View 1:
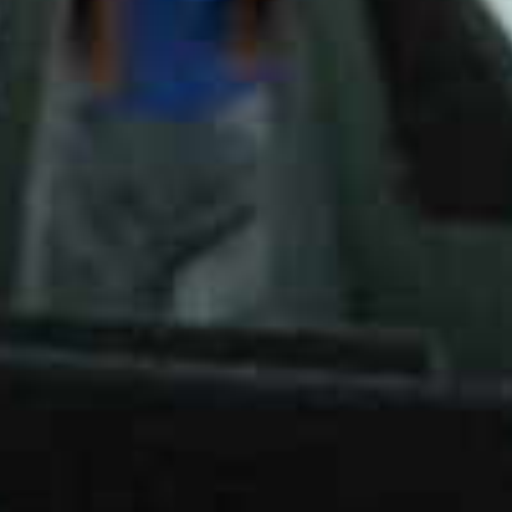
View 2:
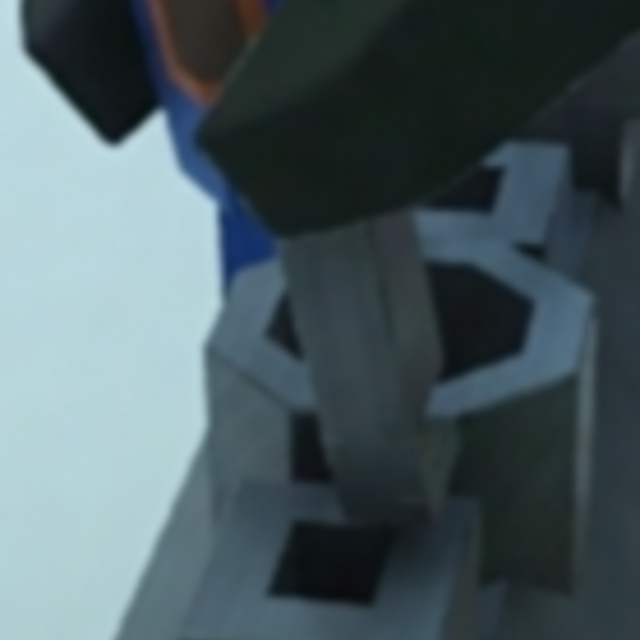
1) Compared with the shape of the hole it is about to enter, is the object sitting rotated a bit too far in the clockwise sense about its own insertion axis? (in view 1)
Yes

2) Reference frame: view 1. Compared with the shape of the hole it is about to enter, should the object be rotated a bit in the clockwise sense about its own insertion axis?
No

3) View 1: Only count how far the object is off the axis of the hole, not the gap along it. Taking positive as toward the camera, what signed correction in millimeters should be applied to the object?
-7.5 mm

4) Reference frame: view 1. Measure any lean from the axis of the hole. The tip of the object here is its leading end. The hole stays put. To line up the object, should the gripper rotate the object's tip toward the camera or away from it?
Rotate the tip 12° away from the camera.

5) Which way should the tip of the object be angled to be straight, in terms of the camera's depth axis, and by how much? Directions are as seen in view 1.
Away from the camera, 12°

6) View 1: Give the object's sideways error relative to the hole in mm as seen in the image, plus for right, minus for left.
+2.2 mm

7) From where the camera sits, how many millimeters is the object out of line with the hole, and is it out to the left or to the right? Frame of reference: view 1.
2.2 mm, to the right
